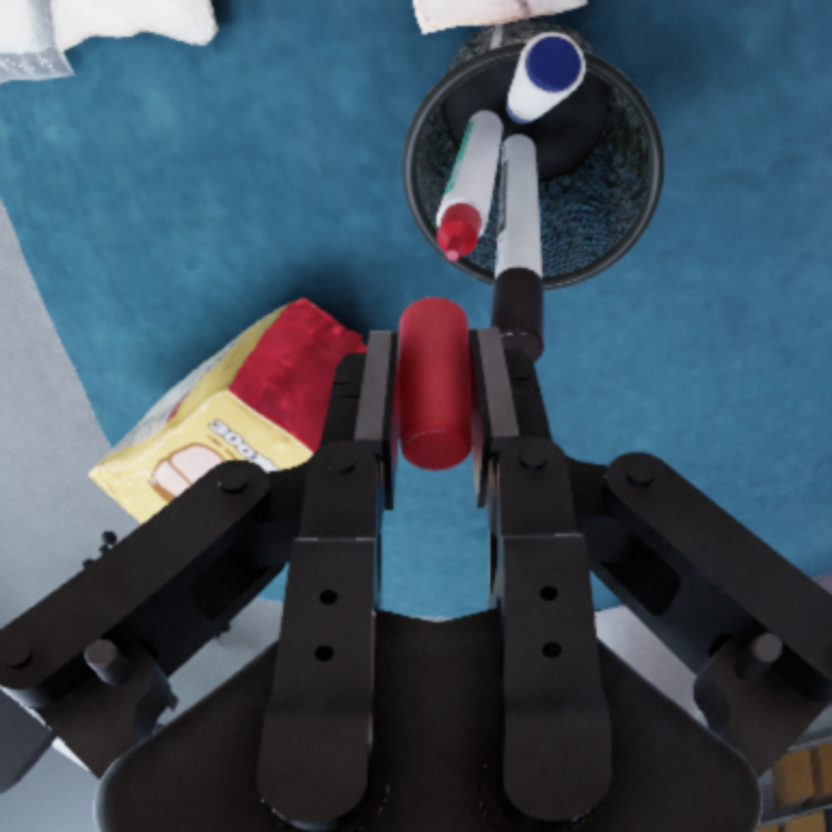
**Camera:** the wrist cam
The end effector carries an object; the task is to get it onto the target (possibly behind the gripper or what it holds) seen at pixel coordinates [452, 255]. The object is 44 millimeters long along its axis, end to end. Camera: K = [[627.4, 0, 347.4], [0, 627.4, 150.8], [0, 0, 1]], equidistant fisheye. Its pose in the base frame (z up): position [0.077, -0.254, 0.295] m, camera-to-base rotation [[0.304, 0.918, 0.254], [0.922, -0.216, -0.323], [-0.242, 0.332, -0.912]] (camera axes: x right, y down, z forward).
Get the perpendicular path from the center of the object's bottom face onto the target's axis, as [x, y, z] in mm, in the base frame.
[-4.6, 3.4, 0.0]
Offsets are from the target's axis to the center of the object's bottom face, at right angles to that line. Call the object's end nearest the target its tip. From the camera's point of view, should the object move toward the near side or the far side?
Toward the near side.
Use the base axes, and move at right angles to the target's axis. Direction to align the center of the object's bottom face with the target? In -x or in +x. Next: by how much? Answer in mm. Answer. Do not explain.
4.6 mm -x
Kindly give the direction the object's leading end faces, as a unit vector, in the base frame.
[-0.05, -0.14, -0.99]
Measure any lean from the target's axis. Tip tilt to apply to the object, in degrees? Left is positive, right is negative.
-8°
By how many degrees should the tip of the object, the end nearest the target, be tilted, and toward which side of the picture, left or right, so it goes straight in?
8° to the right
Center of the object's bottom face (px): (433, 325)
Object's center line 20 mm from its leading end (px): (435, 375)
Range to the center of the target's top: 18.3 cm
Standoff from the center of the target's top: 27.7 mm
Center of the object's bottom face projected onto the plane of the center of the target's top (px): (445, 270)
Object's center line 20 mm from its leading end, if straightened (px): (422, 374)
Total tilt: 8 degrees
